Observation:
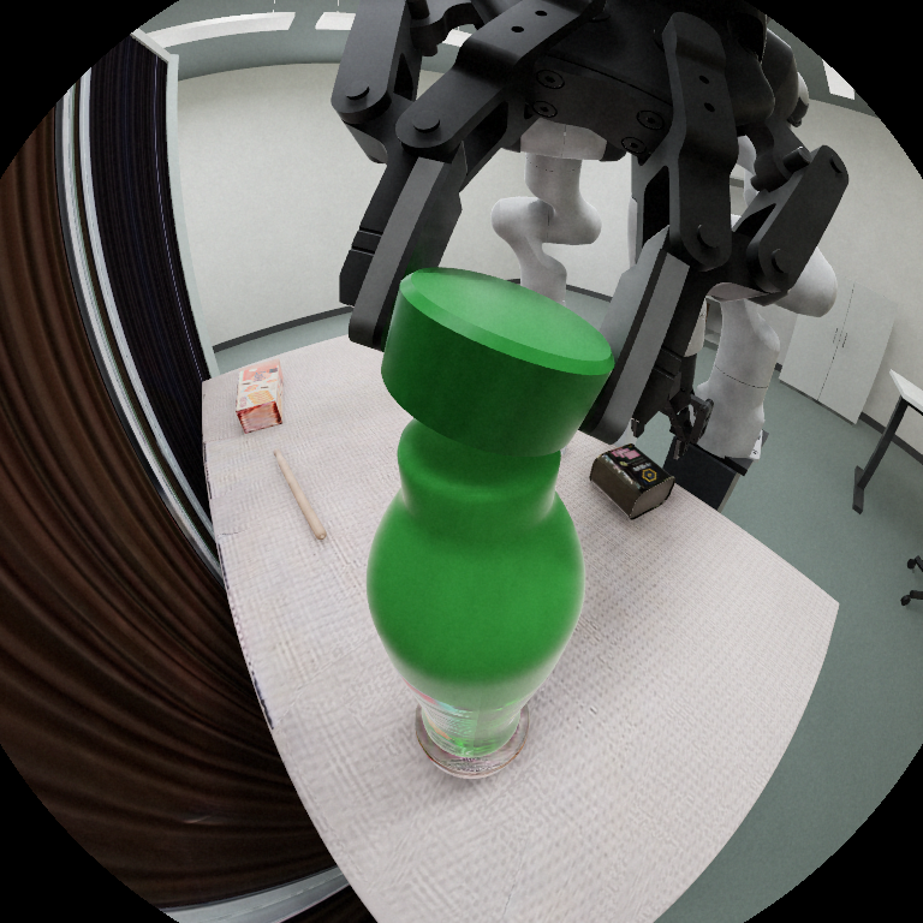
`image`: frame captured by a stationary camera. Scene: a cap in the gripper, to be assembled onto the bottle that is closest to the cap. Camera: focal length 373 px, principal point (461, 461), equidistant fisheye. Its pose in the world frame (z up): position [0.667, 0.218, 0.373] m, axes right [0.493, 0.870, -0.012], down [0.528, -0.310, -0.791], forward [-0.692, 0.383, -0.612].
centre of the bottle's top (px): (479, 436)
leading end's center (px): (483, 385)
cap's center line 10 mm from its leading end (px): (500, 341)
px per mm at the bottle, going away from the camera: 2.8
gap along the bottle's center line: 10 mm
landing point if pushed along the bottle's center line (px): (482, 429)

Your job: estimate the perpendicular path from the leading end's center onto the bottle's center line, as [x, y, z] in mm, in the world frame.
[2.2, -2.0, 0.0]

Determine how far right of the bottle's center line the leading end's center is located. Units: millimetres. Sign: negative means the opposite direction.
1

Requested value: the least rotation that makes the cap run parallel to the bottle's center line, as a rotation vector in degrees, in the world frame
[14, -12, 0]

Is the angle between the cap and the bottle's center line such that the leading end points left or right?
left

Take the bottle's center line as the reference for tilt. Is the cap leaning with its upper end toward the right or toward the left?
Its upper end is leaning toward the right.

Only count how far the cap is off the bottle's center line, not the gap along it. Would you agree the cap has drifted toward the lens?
No

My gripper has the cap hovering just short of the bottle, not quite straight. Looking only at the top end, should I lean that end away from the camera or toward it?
Away from the camera.

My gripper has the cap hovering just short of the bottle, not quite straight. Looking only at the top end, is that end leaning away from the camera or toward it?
Toward the camera.

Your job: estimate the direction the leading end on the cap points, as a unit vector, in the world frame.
[-0.21, -0.23, -0.95]

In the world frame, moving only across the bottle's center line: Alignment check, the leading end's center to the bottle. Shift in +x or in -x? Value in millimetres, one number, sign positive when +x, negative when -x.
2
